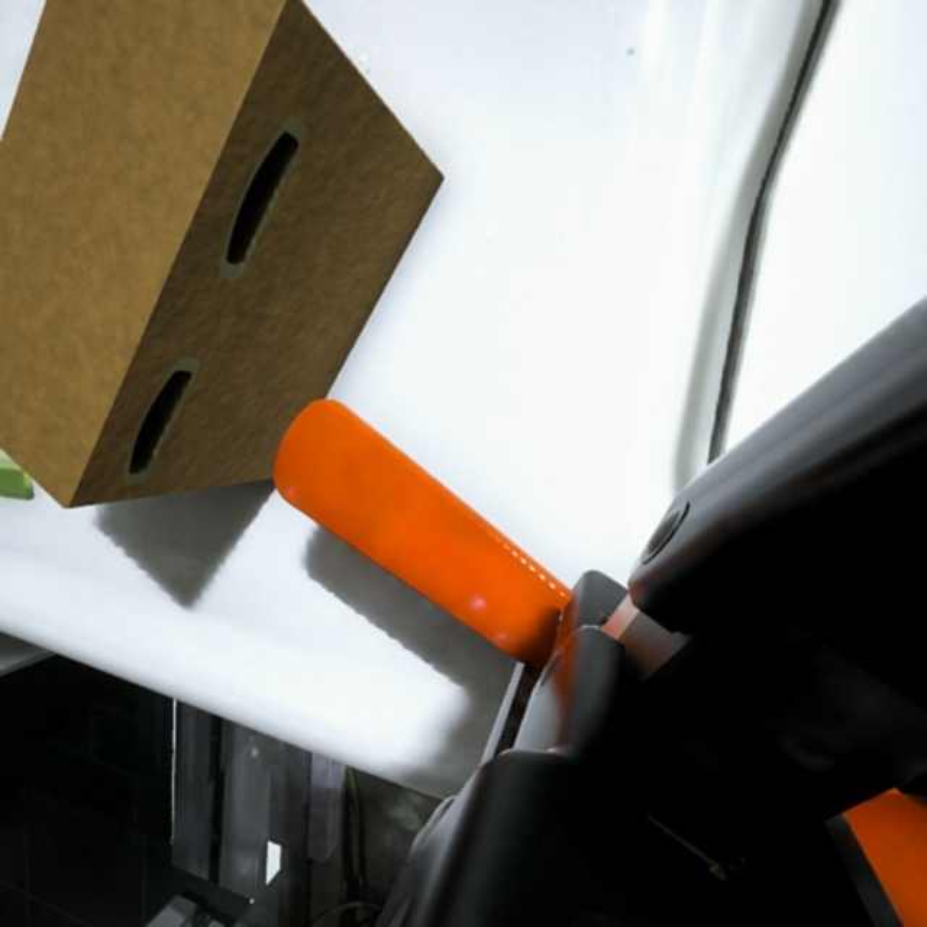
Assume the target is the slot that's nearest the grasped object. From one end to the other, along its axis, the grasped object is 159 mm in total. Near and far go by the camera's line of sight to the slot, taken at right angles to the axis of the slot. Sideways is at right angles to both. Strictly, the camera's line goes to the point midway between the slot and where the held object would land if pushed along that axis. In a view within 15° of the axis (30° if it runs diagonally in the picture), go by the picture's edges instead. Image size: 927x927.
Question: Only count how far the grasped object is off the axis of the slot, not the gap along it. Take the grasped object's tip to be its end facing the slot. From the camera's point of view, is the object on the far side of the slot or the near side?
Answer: The far side
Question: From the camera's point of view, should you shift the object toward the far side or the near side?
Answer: The near side
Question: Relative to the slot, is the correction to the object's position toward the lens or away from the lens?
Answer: Toward the lens
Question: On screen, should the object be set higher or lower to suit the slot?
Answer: lower
